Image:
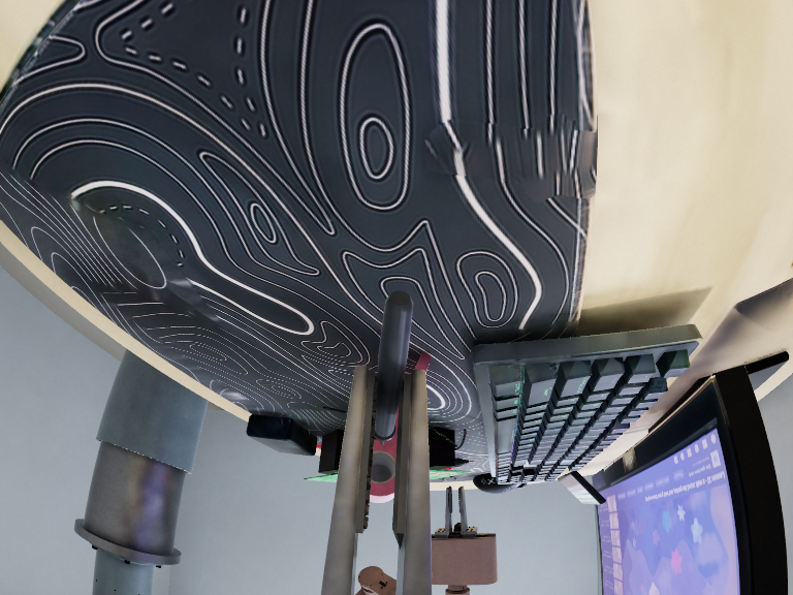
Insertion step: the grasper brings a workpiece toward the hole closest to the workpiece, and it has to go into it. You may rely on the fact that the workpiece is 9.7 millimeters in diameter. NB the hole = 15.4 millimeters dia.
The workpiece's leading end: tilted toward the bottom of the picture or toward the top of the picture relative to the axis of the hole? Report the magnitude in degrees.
7 deg down
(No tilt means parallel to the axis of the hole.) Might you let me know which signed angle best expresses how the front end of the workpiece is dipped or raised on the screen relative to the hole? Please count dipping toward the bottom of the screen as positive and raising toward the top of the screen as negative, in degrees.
+7°
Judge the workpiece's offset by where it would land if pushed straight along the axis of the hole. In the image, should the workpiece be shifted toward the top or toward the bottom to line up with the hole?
Toward the bottom
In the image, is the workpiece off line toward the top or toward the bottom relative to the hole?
Toward the top
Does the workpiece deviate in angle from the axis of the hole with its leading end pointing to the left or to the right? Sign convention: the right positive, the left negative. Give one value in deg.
-1
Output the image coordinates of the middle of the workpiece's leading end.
[382, 444]
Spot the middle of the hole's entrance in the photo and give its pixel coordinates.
[379, 467]
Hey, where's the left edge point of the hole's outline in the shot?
[364, 466]
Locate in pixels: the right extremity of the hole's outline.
[395, 467]
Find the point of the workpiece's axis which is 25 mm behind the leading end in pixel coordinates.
[384, 424]
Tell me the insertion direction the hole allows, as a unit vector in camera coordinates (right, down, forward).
[-0.06, 0.59, 0.80]
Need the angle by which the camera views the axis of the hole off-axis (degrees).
9
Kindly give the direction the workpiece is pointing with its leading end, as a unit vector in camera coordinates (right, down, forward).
[-0.07, 0.68, 0.73]
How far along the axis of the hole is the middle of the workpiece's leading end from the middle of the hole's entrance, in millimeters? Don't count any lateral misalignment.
Hard to tell from nearly end-on: roughly 13 to 33 mm. A look from the side would help.
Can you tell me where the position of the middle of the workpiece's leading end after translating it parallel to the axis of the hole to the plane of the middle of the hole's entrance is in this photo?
[381, 451]
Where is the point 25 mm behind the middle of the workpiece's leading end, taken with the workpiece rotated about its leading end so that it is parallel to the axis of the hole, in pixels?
[383, 431]
